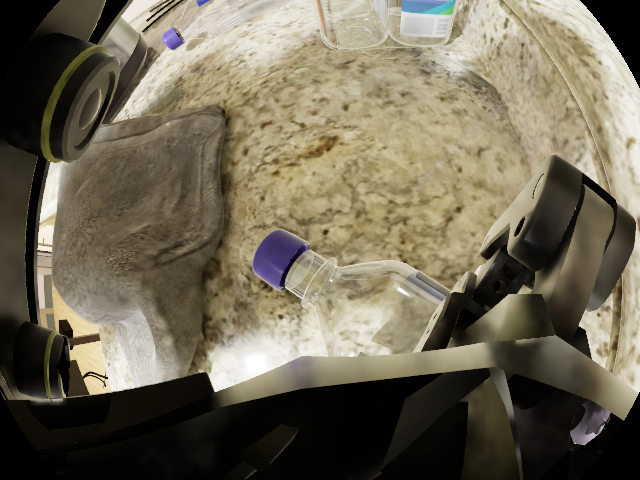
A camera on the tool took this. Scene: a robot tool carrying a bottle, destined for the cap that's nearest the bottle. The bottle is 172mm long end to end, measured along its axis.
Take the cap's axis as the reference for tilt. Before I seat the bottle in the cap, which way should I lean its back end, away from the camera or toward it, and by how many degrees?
Away from the camera, by 7 degrees.

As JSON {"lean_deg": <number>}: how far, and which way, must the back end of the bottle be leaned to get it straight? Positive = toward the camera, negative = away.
{"lean_deg": -7}

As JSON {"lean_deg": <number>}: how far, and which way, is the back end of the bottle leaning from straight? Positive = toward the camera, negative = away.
{"lean_deg": 7}

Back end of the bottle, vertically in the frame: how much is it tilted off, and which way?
2°, down
